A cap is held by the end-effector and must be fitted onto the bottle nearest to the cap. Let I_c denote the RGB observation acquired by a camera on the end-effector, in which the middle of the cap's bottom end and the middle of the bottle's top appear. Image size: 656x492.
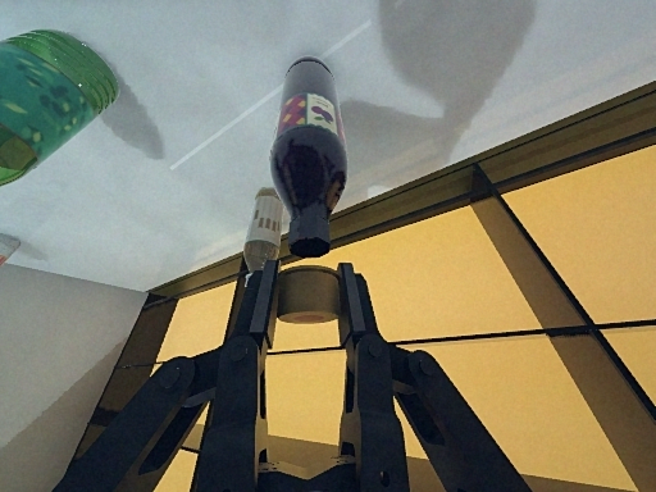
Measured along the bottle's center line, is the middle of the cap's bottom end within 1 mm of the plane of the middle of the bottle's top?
No
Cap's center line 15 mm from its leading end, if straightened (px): [309, 307]
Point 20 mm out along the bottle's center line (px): [309, 280]
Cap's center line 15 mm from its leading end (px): [309, 307]
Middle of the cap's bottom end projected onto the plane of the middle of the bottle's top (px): [309, 245]
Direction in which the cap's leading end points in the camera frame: [-0.04, -0.85, 0.53]
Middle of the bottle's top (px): [309, 248]
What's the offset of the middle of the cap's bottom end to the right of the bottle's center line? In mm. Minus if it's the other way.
0.1
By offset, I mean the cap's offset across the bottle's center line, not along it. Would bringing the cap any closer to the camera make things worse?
Yes
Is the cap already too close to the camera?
Yes
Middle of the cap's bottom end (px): [309, 278]
